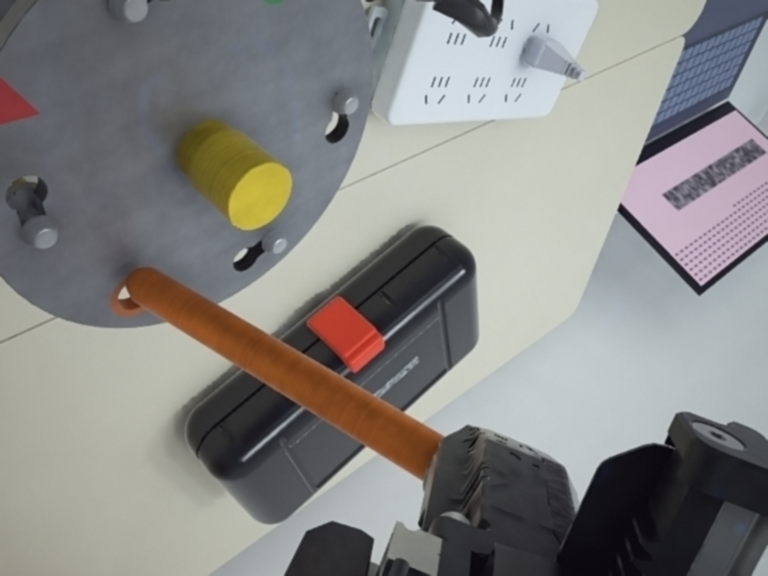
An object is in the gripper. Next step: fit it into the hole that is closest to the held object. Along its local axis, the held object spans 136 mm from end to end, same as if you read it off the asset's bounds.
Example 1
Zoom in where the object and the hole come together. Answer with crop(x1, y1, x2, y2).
crop(60, 180, 260, 380)
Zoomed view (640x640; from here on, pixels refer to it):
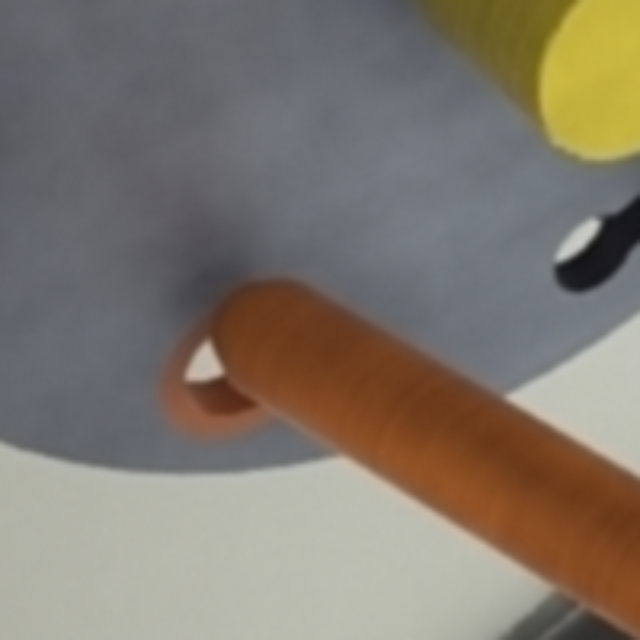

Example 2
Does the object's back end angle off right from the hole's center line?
yes

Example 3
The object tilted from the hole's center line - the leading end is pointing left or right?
left

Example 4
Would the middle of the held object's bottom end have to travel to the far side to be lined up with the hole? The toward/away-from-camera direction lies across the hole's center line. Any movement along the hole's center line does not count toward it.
yes

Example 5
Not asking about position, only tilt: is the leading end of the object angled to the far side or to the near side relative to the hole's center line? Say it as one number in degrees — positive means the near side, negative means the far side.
-2

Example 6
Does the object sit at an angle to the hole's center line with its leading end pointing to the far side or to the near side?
far side
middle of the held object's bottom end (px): (246, 320)
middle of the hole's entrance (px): (244, 364)
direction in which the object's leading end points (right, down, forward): [-0.80, -0.40, 0.44]
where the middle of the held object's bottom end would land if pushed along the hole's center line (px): (222, 294)
